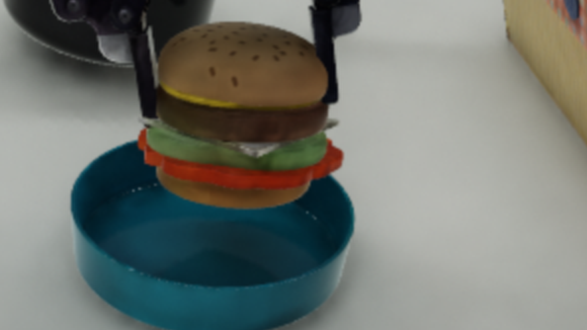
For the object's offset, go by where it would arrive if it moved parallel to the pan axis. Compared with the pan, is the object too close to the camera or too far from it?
Too far
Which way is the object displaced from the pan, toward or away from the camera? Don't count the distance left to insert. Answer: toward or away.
away
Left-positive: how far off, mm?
-6 mm
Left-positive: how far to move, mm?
6 mm
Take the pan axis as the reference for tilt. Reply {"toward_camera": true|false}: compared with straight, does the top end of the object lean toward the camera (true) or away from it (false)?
{"toward_camera": false}
